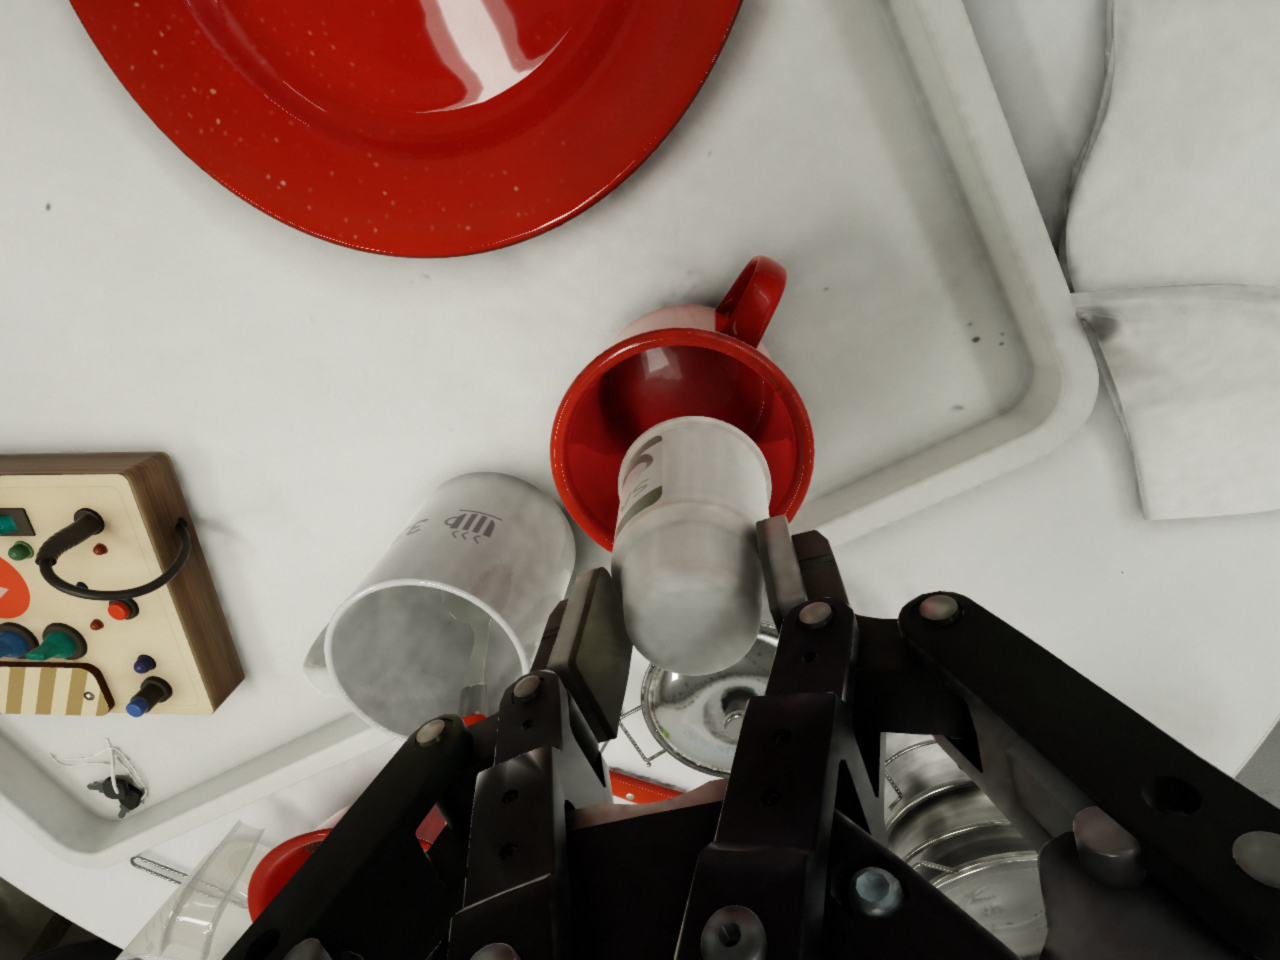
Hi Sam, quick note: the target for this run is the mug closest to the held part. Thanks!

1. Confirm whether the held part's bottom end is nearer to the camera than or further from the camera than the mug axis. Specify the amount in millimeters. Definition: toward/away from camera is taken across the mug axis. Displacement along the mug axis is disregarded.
nearer, 5.9 mm

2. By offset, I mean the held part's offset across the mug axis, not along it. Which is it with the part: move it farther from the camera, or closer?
Move it farther from the camera, 5.9 mm.

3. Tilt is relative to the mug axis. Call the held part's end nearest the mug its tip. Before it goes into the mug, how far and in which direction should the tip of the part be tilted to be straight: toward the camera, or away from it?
2° away from the camera

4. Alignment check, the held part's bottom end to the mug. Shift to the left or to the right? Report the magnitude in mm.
left, 5.1 mm

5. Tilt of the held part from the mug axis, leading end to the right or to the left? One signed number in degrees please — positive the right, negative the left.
-1
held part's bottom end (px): (694, 485)
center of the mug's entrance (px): (679, 462)
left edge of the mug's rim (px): (561, 454)
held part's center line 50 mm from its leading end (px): (692, 577)
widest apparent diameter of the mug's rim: 239 px
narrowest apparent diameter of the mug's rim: 220 px
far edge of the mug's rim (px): (673, 565)
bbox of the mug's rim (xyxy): [562, 344, 801, 565]
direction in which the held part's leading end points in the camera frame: [0.08, -0.43, 0.90]
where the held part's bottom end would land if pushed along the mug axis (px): (695, 447)
